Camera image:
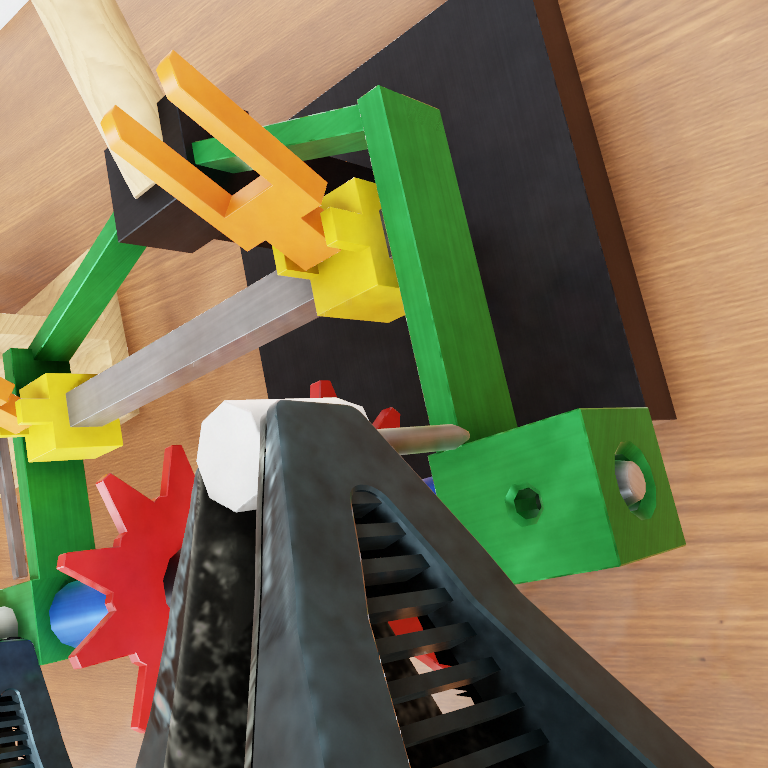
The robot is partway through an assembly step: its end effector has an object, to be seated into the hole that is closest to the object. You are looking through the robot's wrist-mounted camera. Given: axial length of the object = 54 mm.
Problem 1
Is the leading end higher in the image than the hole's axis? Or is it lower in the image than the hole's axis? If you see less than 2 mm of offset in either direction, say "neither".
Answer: Higher

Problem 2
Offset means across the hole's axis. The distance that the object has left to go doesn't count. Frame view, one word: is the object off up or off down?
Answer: up

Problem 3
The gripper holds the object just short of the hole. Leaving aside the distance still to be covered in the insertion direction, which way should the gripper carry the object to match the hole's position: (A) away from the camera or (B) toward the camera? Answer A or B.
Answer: B

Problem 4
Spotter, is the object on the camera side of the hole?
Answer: No

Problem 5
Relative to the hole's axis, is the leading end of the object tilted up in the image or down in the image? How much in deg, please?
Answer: 1.1° up
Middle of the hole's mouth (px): (523, 504)
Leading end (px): (466, 435)
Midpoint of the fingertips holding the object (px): (267, 443)
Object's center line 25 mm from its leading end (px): (373, 443)
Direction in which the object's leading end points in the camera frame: [0.67, -0.01, 0.75]
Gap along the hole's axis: 9.6 mm
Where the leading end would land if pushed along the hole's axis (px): (496, 433)
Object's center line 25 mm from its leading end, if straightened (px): (373, 440)
